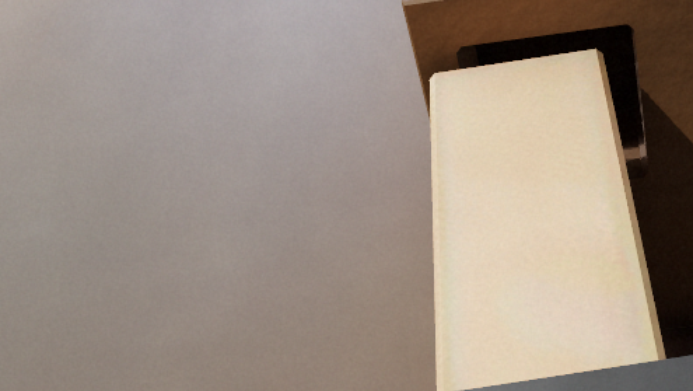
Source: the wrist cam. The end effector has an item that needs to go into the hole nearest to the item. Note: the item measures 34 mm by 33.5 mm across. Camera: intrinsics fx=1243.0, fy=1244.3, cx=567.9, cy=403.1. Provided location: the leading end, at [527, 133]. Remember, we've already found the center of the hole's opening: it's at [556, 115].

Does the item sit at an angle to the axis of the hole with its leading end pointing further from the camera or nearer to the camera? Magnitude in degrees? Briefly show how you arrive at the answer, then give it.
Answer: If it were straight, the item would be seen about 32° from end-on
It's seen about 34° from end-on
Its rear end leans 34 - 32 = 2° further from the camera, so its leading end points nearer to the camera
So: nearer, 2°

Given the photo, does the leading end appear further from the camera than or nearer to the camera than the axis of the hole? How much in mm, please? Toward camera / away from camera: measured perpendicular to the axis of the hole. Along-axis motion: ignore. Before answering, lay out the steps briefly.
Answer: Leading end at [527, 133], hole at [556, 115]
Gap along the axis ≈ 2.8 mm
Pushed straight in, it lands at [527, 126]
Its miss has a component of 10.2 px further from the camera
Scale that way ≈ 4.34 px/mm
Offset = 10.2 / 4.34 = 2.4 mm
So: further, 2.4 mm

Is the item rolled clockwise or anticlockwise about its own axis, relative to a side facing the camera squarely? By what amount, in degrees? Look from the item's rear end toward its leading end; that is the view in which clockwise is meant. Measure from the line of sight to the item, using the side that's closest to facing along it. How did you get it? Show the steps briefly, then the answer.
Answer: Across its leading end, its midline runs from [444, 145] to [609, 121]
Square to the camera, that would run from [444, 143] to [610, 123]
So it's rolled about 2° anticlockwise
So: anticlockwise, 2°

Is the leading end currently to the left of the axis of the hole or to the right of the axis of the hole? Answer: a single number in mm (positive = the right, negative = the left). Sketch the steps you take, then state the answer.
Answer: Leading end at [527, 133], hole at [556, 115]
Gap along the axis ≈ 2.8 mm
Pushed straight in, it lands at [527, 126]
Its miss has a component of 29.5 px to the left
Scale that way ≈ 4.96 px/mm
Offset = 29.5 / 4.96 = 5.9 mm
So: -5.9

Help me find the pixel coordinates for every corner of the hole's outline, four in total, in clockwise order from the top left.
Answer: [454, 47], [633, 23], [649, 177], [486, 197]

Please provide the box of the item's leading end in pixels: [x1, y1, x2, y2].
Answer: [428, 45, 617, 212]

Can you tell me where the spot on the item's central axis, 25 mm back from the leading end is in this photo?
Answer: [536, 209]

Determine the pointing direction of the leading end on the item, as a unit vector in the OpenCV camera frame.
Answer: [-0.09, -0.72, 0.69]

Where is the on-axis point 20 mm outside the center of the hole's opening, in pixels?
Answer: [558, 171]

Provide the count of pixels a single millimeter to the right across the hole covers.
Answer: 5.0

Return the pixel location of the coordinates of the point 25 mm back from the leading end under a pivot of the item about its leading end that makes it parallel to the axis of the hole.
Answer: [527, 206]
